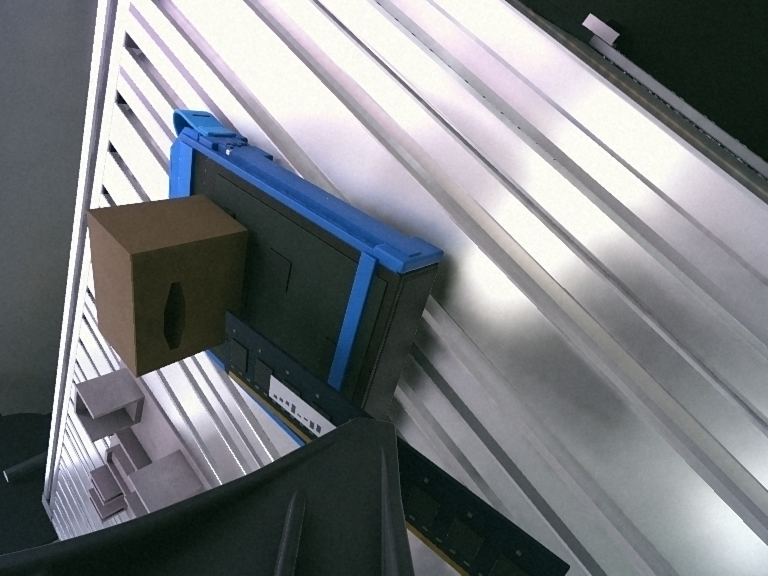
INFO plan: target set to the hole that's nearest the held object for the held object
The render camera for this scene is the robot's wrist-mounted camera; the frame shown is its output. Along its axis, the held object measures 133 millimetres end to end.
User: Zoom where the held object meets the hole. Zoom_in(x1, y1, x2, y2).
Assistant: zoom_in(120, 126, 570, 576)
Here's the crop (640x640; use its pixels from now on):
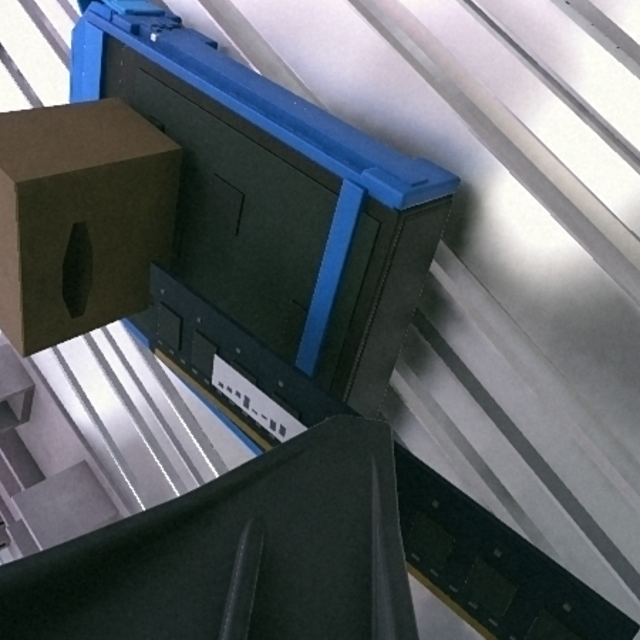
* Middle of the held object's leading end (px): [151, 305]
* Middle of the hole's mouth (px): [77, 272]
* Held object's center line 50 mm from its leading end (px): [280, 410]
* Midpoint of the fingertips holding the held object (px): [345, 474]
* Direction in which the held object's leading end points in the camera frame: [-0.77, -0.44, 0.45]
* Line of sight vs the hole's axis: 47 degrees
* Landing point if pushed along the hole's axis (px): [97, 252]

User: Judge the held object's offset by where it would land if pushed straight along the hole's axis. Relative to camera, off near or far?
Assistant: Near

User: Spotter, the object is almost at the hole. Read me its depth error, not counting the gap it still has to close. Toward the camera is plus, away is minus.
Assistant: +1.2 mm

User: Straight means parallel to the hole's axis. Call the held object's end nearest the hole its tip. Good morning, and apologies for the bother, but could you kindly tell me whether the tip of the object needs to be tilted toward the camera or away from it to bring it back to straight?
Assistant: Toward

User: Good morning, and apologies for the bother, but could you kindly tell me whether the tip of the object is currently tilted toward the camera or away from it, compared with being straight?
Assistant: Away

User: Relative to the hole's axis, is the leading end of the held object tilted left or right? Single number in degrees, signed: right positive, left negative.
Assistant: -5
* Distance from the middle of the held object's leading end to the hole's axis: 7.9 mm
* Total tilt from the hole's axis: 5 degrees
